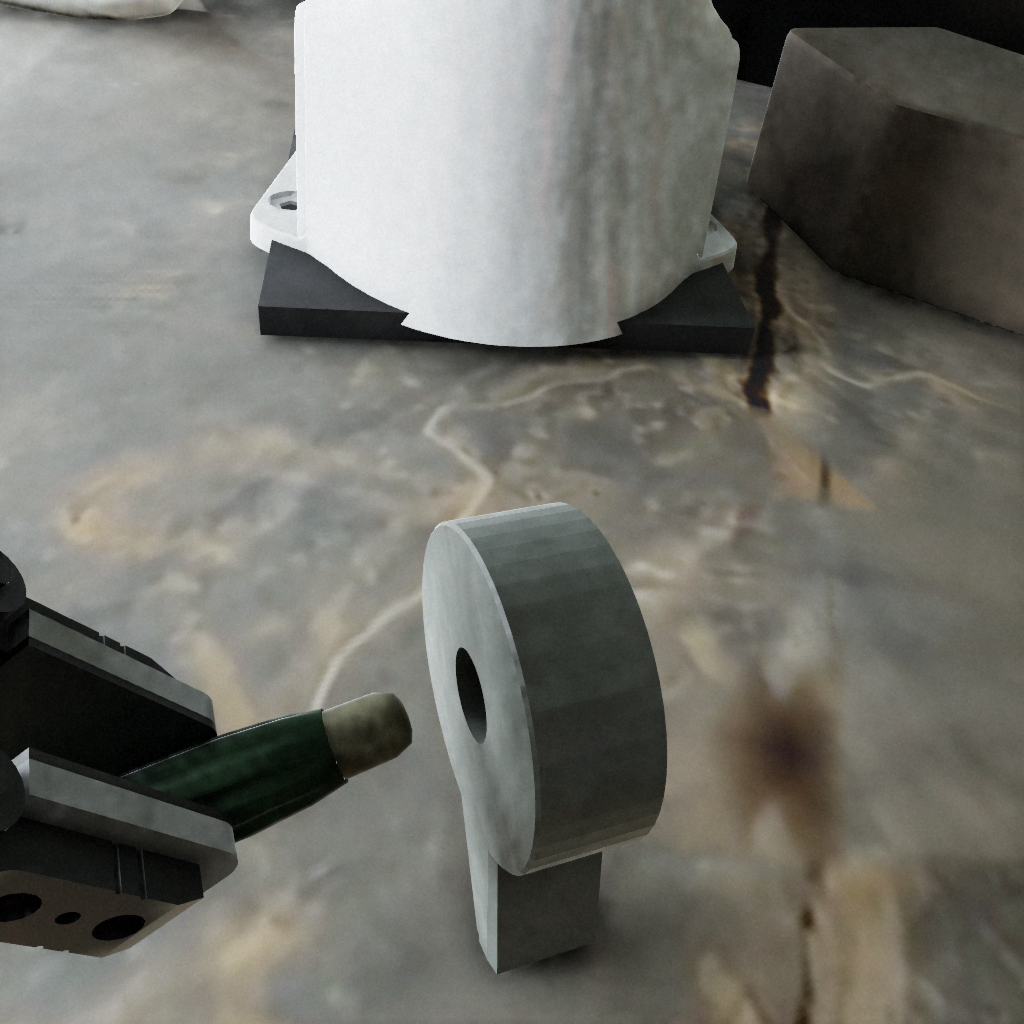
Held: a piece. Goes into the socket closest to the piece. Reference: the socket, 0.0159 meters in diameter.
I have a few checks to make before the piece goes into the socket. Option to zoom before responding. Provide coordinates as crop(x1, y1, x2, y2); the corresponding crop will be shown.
crop(150, 440, 590, 880)
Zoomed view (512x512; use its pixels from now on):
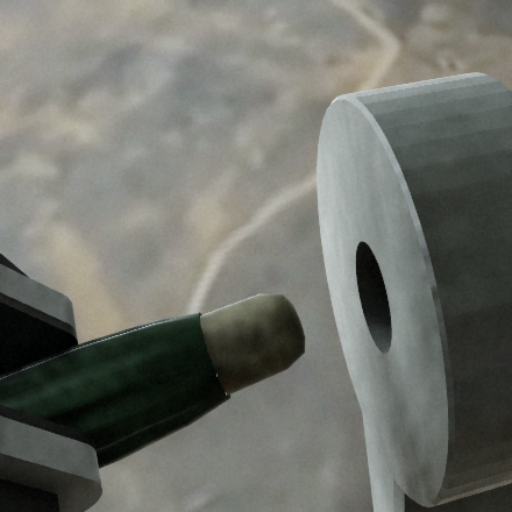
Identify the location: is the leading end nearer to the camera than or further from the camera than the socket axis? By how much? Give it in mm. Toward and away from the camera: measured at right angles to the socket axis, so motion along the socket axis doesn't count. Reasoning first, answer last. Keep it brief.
Leading end at [300, 320], socket at [372, 297]
Gap along the axis ≈ 10.4 mm
Pushed straight in, it lands at [371, 303]
Its miss has a component of 2.8 px further from the camera
Scale that way ≈ 1.71 px/mm
Offset = 2.8 / 1.71 = 1.6 mm
Answer: Further, 1.6 mm
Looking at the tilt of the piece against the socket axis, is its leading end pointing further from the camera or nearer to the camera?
Nearer
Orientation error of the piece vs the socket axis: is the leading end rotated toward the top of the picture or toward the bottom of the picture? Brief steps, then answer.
Leading end at [300, 320]
30 mm back along its center line: [91, 405]
If it were straight, that would be at [77, 372]
The difference has a component of 35.3 px toward the bottom of the picture
At about 7.7 px/mm, that's 35.3 / 7.7 = 4.6 mm
Its back end leans asin(4.6 / 30) = 9° that way, so its leading end points toward the top of the picture
Answer: Up
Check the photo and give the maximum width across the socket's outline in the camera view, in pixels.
115 px
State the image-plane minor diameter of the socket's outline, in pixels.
27 px
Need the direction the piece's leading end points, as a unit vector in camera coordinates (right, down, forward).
[0.93, -0.35, 0.14]
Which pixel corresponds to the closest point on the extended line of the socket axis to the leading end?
[301, 313]
